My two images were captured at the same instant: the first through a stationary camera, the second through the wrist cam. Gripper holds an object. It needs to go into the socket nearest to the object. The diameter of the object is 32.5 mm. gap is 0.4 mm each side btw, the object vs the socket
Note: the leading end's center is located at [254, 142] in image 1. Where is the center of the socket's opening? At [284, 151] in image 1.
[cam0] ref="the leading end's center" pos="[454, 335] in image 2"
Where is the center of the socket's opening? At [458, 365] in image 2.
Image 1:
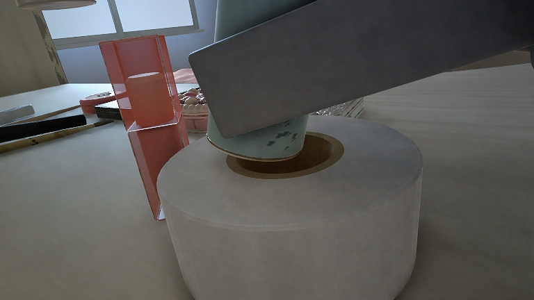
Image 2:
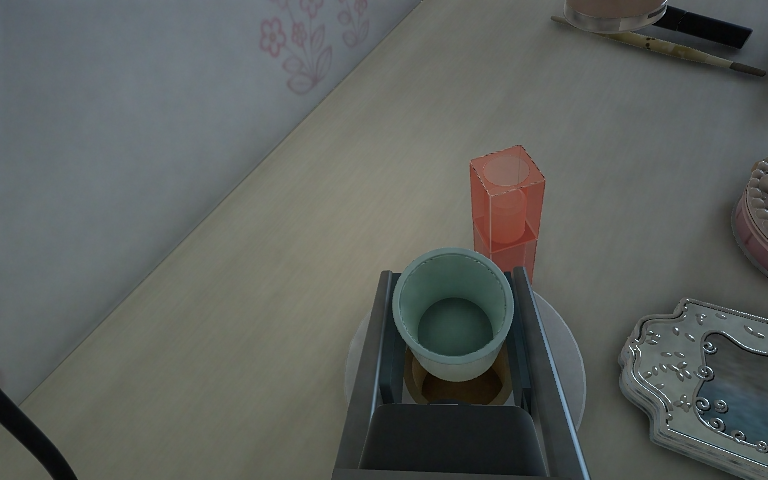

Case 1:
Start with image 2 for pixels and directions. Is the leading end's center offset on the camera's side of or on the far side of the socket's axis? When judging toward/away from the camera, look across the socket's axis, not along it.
far side

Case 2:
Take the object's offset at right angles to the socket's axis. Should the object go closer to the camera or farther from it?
Closer
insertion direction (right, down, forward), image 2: [0.18, 0.61, 0.77]

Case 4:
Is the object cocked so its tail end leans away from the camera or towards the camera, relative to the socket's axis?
towards
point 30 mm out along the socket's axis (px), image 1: [274, 61]
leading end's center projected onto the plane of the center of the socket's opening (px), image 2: [455, 340]
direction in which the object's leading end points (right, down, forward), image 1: [-0.15, 0.92, 0.37]

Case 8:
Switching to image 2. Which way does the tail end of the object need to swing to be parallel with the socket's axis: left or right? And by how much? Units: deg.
0°

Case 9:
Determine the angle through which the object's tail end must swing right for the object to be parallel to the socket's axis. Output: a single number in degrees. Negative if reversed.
0
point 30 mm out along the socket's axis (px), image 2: [452, 326]
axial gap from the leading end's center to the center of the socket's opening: 0.42 cm
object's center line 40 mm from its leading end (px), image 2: [452, 309]
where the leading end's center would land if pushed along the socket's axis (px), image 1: [256, 153]
